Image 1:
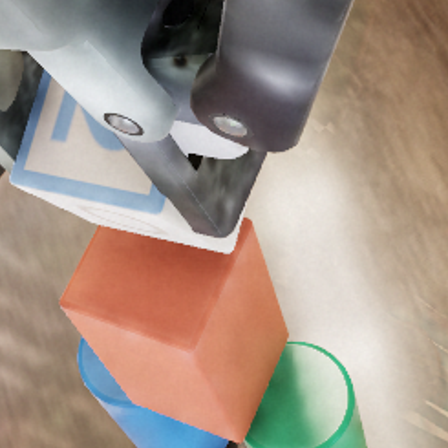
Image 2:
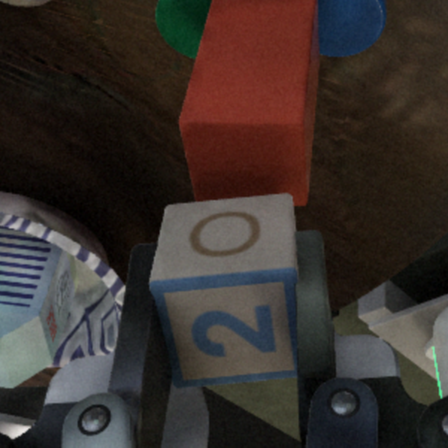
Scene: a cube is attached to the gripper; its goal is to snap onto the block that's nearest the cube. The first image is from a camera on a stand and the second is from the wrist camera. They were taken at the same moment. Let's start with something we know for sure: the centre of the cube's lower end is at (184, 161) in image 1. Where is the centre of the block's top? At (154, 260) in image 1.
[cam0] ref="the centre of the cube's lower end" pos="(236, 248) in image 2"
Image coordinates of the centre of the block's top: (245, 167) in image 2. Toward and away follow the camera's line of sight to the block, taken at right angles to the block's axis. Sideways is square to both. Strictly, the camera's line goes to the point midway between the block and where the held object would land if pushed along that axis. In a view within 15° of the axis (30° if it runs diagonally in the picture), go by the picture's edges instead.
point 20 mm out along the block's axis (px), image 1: (128, 211)
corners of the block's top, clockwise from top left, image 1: (120, 176), (254, 217), (191, 352), (54, 303)
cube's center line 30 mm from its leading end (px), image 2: (231, 331)
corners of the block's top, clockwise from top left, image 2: (176, 121), (303, 123), (307, 208), (194, 205)
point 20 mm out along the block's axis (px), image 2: (234, 231)
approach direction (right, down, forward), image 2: [0.08, -0.72, 0.69]
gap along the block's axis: 13.0 mm
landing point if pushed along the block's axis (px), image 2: (243, 208)
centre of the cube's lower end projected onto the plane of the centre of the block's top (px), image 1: (197, 195)

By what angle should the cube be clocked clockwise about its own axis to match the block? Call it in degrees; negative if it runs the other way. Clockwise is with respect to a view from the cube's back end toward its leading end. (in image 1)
3

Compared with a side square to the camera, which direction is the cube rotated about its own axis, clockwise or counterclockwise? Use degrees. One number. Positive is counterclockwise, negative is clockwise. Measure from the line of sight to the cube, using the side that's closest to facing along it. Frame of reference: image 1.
20

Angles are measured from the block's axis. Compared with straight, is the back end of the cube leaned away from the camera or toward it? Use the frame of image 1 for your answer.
Toward the camera

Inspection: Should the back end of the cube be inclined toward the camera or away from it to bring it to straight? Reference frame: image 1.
The back end should be inclined 7° away from the camera.

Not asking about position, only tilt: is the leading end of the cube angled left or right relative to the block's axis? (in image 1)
right

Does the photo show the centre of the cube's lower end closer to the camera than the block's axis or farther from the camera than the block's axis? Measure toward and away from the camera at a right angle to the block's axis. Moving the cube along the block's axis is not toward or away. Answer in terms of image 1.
farther

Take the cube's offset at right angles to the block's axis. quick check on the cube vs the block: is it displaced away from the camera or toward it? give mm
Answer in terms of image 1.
away from the camera, 9.3 mm
